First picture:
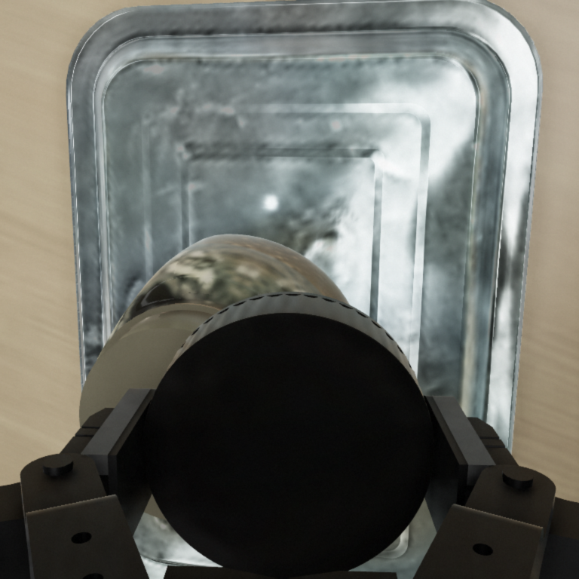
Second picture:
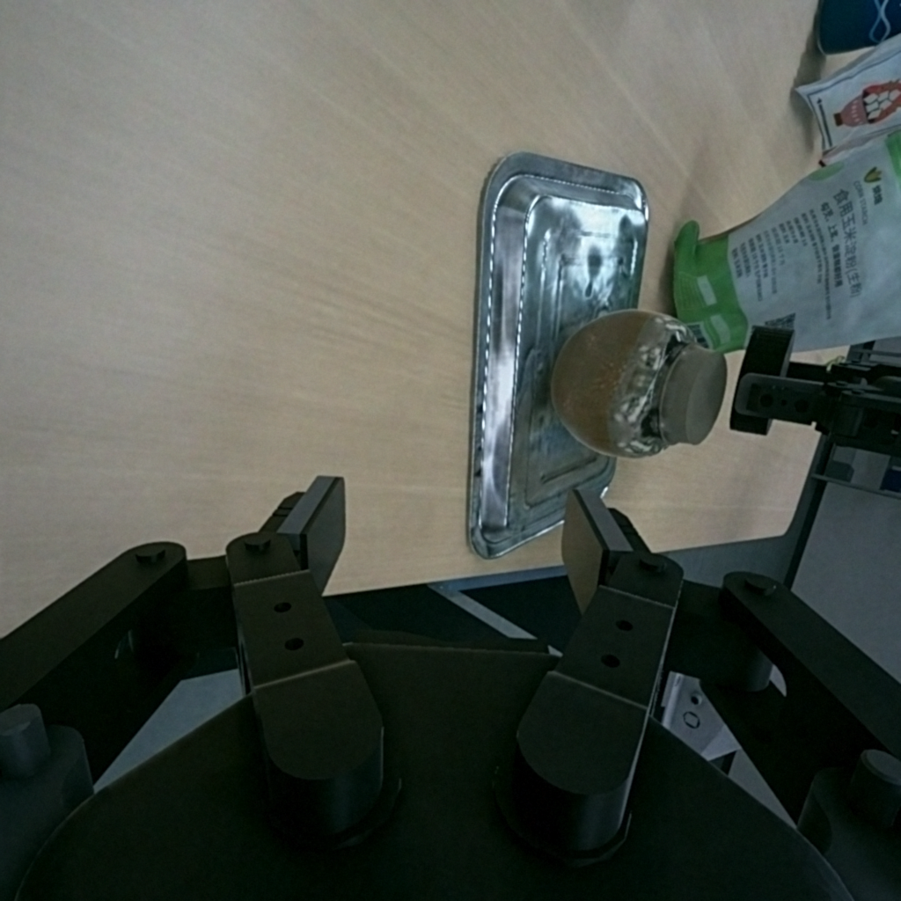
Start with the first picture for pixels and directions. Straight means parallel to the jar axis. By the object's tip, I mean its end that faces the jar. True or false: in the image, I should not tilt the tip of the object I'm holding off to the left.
True

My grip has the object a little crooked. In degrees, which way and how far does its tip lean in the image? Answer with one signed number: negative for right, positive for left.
10°

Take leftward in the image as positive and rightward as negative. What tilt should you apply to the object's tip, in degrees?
-10°

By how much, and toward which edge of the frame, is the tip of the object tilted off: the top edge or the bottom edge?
2° toward the top edge

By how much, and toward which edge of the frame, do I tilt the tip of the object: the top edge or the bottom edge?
2° toward the bottom edge

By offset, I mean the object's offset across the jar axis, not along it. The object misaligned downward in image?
No

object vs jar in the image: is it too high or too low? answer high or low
high

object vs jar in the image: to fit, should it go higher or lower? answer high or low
low

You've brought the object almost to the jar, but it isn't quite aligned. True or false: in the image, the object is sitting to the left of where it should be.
False
